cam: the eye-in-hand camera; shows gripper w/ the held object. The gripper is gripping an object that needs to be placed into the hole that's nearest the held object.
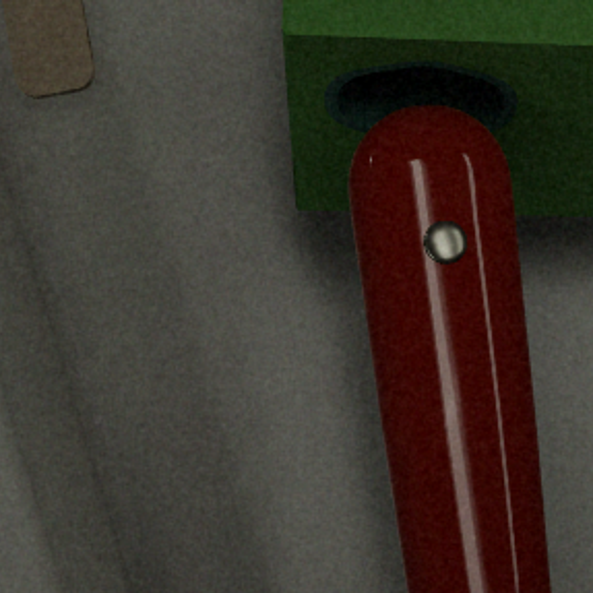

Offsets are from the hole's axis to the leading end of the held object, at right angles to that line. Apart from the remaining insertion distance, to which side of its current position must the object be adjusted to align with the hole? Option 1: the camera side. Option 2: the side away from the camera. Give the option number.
2

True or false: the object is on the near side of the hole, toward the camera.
True

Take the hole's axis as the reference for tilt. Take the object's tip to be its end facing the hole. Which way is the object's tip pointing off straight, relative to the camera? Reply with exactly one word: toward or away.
toward

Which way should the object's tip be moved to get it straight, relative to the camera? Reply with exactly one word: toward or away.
away

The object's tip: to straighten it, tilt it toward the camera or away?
Away, by 20.1°.

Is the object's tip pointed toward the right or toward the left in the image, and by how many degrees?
Toward the left, 5.8°
